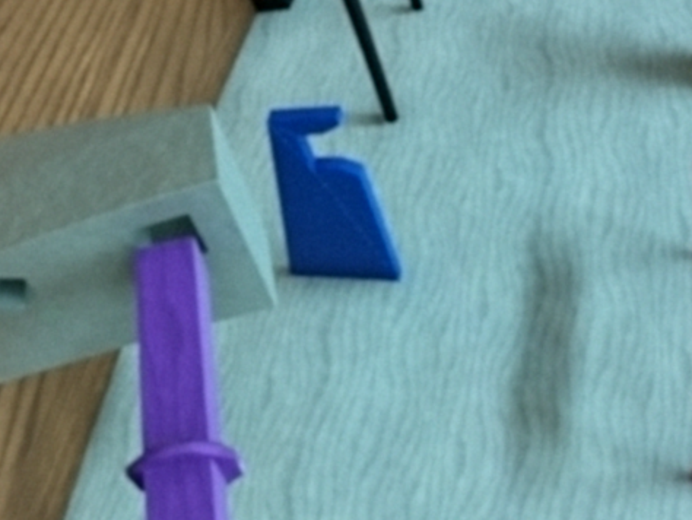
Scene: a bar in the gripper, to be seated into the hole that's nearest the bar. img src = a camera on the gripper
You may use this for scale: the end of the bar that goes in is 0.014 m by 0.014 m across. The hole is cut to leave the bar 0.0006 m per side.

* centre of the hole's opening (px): (169, 241)
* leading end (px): (172, 259)
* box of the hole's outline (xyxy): [127, 213, 209, 268]
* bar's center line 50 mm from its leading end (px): (183, 449)
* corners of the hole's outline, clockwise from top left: (127, 231), (188, 213), (209, 252), (152, 268)
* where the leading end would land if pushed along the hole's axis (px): (171, 251)
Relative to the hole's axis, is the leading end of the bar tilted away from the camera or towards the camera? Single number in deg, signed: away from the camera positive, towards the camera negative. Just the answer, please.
-1.3
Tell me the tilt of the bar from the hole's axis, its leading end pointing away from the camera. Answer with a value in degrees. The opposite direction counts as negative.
-1.3
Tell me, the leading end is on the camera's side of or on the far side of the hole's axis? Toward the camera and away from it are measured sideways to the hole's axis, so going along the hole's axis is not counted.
far side
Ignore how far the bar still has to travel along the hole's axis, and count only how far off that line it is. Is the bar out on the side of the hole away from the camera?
Yes
